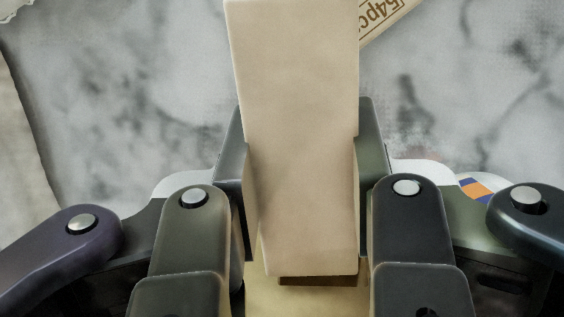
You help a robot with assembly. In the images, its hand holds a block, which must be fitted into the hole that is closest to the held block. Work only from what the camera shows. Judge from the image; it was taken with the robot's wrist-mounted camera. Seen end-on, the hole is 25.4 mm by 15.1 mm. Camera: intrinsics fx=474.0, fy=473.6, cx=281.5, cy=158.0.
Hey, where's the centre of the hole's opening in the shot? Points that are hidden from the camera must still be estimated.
(321, 264)

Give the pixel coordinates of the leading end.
(311, 257)

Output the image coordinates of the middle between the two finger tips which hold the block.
(304, 133)

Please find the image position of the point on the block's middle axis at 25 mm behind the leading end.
(306, 187)

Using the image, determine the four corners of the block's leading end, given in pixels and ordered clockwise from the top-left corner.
(269, 240), (354, 237), (358, 276), (265, 278)

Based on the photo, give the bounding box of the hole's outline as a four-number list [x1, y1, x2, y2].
[277, 243, 368, 287]

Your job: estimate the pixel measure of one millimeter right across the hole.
3.5

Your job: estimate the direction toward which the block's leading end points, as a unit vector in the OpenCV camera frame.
[0.09, 0.82, 0.57]

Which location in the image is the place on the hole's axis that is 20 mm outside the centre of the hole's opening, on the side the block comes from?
(325, 216)

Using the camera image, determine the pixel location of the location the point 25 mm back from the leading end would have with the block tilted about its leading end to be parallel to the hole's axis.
(314, 193)

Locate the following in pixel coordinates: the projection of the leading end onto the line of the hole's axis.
(322, 252)

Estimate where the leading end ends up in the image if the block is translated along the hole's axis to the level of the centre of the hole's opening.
(311, 268)

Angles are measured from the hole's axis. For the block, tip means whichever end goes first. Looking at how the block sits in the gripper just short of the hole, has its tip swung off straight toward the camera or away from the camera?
Its tip has swung 5° toward the camera.

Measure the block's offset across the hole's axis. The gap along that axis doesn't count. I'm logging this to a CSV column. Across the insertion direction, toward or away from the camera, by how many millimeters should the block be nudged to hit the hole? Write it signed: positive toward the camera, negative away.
-2.0

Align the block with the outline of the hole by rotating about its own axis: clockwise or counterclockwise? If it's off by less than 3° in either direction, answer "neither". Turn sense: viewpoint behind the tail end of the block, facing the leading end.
neither

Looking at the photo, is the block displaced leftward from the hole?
Yes

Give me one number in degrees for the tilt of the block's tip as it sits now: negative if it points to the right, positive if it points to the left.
-5°

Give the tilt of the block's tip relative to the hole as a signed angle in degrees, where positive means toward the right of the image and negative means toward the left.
+5°
